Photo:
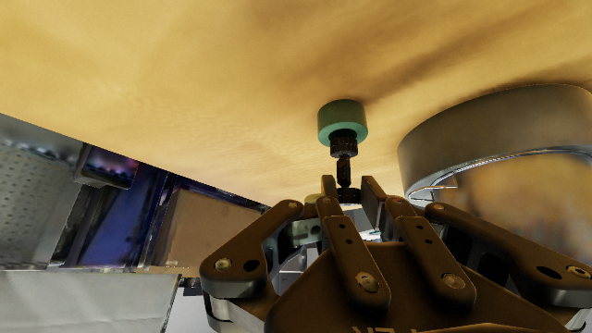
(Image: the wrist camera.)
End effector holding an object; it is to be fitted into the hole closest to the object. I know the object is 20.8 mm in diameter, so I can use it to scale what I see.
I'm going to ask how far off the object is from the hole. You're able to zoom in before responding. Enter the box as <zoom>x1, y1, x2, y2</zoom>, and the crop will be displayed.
<zoom>280, 110, 420, 250</zoom>
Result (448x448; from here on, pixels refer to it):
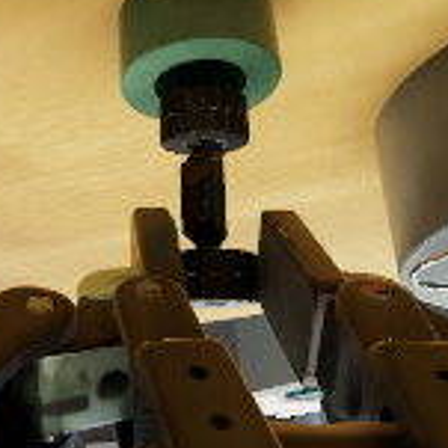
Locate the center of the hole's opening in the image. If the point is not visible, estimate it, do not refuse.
(199, 84)
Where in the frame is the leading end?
(202, 99)
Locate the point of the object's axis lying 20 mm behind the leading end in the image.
(206, 180)
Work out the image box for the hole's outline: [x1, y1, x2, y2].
[153, 58, 247, 108]
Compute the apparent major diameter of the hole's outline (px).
94 px
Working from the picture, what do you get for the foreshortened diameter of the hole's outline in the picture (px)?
49 px
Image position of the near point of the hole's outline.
(197, 59)
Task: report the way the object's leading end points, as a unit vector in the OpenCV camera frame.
[0.01, -0.97, 0.25]
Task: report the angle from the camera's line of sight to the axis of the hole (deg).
58.2 deg
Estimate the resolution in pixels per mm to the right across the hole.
4.3
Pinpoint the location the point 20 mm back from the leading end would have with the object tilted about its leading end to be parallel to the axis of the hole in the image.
(209, 175)
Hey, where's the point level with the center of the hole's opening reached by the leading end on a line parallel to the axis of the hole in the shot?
(201, 91)
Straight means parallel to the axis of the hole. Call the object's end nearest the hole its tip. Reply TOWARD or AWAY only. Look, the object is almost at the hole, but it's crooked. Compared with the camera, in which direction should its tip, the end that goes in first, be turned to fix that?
AWAY
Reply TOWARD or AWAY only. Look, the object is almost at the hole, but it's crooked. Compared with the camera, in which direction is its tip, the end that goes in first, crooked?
TOWARD
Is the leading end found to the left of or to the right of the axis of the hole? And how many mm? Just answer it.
right, 0.3 mm
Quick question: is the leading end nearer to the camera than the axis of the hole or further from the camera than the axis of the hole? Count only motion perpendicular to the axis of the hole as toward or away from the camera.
further
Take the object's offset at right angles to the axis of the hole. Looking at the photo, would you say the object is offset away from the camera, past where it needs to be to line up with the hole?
Yes
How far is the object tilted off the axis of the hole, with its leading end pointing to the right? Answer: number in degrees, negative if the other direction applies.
+2.2
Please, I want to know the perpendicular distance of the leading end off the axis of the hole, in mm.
2.9 mm
